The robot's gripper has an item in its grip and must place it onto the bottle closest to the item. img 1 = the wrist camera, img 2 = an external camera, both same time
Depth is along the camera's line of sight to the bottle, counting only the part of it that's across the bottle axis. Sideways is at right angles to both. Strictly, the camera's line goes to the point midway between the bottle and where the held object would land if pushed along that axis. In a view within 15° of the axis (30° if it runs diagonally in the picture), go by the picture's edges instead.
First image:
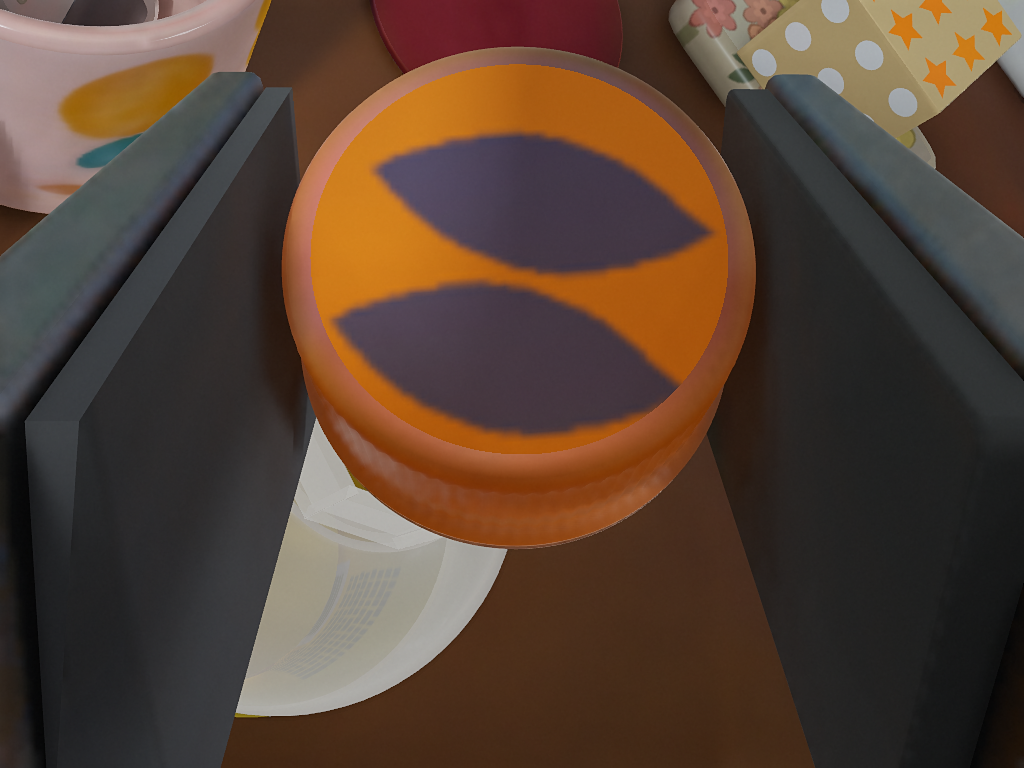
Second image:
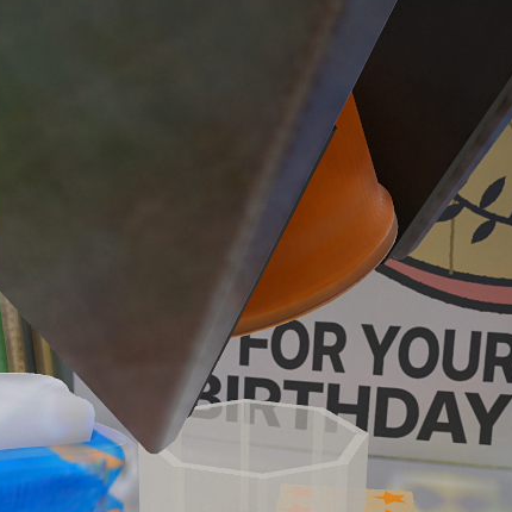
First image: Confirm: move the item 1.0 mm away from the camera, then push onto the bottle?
Not yet. Tilt the item's rear end 14° down in the image and 18° away from the camera, pivoting on its leading end. Then make that move, and push it straight on.
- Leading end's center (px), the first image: [514, 342]
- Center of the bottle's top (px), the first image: [436, 391]
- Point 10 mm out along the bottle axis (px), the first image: [474, 369]
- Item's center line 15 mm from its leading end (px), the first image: [518, 276]
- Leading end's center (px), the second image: [254, 265]
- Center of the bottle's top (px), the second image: [253, 433]
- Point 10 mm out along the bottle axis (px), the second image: [255, 356]
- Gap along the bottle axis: 21.3 mm
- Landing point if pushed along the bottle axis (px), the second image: [250, 436]
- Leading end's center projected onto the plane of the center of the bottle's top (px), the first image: [427, 394]
